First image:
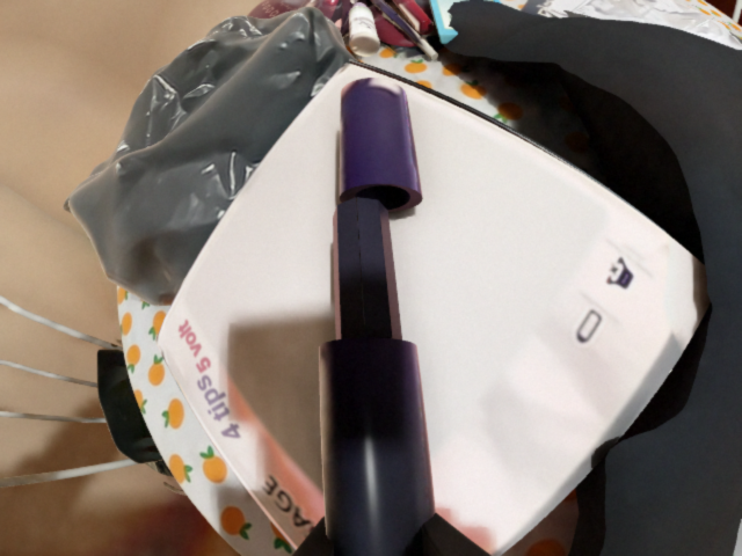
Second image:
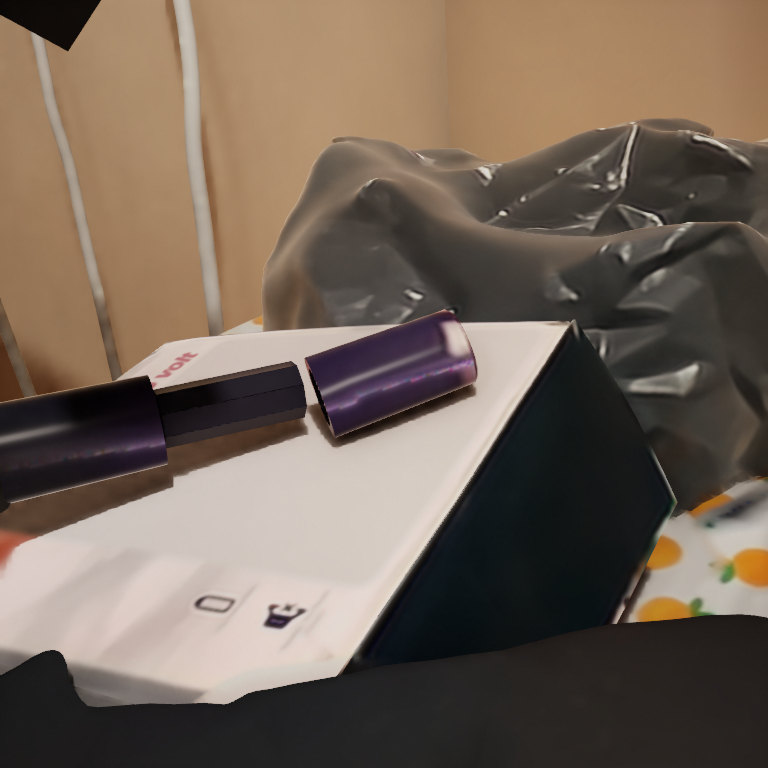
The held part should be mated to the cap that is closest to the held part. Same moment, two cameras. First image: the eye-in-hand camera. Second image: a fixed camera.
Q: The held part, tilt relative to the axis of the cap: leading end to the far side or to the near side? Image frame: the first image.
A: Far side
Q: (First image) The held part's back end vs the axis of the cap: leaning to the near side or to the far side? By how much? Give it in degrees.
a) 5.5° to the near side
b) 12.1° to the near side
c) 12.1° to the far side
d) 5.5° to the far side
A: b
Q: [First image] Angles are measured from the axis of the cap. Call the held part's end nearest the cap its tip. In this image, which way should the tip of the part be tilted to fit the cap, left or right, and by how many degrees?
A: Right, 1.6 degrees
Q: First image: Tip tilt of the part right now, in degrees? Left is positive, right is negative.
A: +1.6°
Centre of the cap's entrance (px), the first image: (381, 198)
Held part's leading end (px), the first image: (360, 214)
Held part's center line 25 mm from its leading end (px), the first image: (366, 309)
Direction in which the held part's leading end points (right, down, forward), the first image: [-0.07, -0.90, 0.43]
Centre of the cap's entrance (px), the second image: (319, 397)
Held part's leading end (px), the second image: (297, 389)
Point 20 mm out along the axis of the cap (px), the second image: (238, 426)
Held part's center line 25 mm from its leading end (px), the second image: (194, 411)
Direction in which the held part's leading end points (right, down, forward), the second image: [0.93, -0.20, 0.30]
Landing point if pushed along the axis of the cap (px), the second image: (313, 383)
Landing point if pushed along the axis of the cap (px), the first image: (359, 200)
